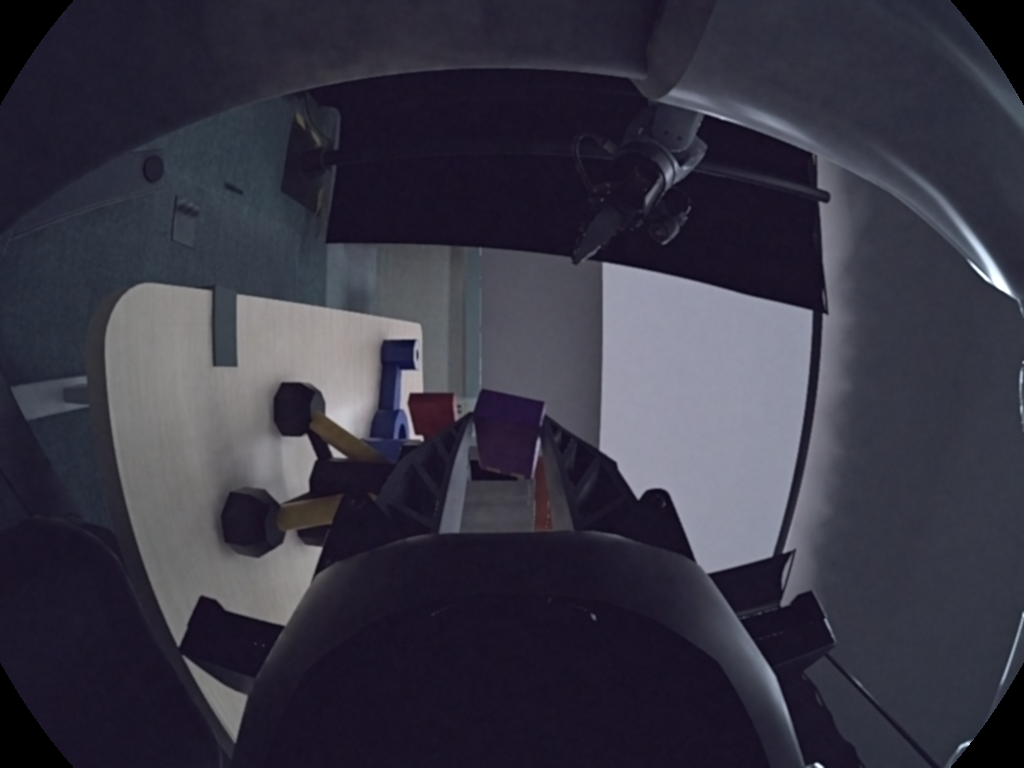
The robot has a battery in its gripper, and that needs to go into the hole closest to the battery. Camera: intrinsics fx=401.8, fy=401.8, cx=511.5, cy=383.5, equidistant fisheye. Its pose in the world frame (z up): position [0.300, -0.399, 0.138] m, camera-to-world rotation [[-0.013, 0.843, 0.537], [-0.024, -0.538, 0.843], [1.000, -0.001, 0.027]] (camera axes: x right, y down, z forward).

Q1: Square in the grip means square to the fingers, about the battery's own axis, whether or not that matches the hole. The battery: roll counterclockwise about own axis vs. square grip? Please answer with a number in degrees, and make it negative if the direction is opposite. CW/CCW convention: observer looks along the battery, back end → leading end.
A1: -14
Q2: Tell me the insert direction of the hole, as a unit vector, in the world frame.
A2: [0.98, 0.18, 0.00]
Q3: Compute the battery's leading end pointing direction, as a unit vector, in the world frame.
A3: [0.92, 0.39, 0.01]
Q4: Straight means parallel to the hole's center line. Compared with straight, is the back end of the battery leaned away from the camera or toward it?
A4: Toward the camera
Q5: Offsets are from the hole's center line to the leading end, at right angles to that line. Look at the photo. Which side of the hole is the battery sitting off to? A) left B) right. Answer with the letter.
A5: B
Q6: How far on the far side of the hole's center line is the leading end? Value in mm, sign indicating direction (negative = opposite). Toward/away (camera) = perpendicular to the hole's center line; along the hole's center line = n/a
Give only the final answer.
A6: -11.7
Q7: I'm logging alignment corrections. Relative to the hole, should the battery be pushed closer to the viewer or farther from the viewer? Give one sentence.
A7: It should be pushed farther from the viewer.
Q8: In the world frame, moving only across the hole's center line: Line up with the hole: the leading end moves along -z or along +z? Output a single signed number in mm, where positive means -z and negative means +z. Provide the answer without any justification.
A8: +7.6
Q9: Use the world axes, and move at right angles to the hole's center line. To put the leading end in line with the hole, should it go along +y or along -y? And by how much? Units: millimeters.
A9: +y, 11.4 mm
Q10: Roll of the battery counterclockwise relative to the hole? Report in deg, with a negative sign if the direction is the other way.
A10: -15
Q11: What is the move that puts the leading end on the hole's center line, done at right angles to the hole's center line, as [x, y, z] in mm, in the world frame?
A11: [-2.1, 11.4, -7.6]
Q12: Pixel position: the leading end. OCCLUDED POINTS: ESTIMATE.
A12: (508, 463)
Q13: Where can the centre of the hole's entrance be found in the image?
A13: (492, 470)
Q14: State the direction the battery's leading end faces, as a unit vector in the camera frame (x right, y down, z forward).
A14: [-0.01, 0.57, 0.82]
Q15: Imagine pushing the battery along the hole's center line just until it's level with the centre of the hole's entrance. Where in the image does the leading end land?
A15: (508, 489)
